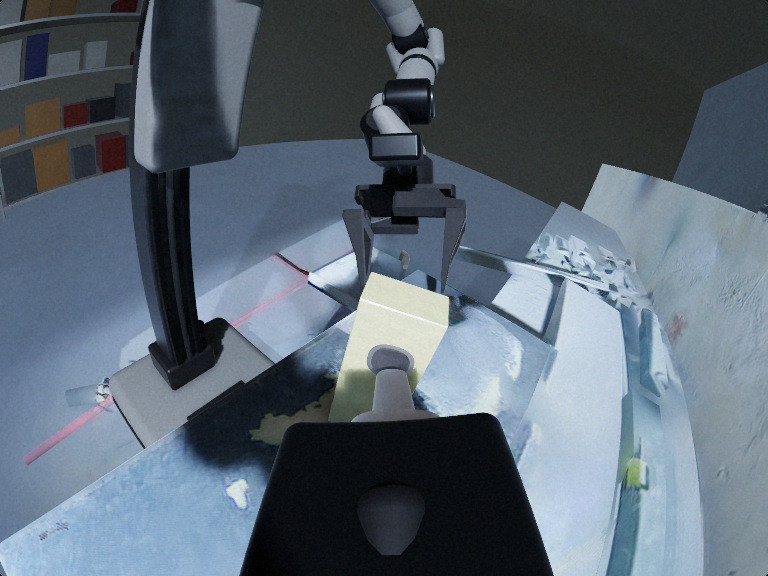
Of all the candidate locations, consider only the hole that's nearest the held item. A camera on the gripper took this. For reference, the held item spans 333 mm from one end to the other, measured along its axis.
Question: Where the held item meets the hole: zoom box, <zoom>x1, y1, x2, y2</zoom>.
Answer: <zoom>330, 330, 430, 430</zoom>
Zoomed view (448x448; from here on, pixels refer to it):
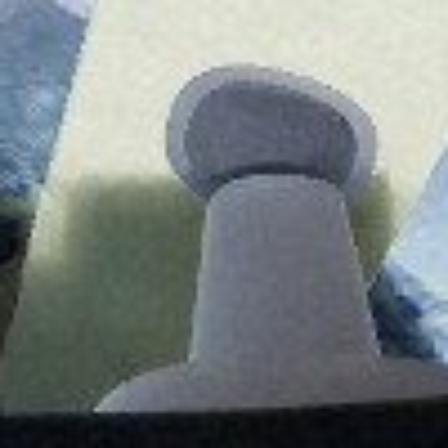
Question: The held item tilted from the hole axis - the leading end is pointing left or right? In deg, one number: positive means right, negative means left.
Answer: -14
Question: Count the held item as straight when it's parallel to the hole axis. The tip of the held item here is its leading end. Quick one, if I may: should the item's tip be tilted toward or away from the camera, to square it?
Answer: Away
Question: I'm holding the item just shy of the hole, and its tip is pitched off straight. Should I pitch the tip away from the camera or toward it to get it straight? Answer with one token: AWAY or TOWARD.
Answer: AWAY
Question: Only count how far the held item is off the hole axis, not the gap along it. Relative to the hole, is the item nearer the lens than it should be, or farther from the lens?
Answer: Farther
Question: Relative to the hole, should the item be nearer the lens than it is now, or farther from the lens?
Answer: Nearer
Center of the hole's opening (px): x=269, y=147
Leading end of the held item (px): x=274, y=208
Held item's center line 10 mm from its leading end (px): x=278, y=282
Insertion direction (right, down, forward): [0.17, -0.52, 0.84]
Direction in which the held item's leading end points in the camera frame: [-0.04, -0.71, 0.71]
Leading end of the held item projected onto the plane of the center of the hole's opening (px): x=284, y=163
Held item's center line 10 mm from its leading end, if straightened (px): x=260, y=270
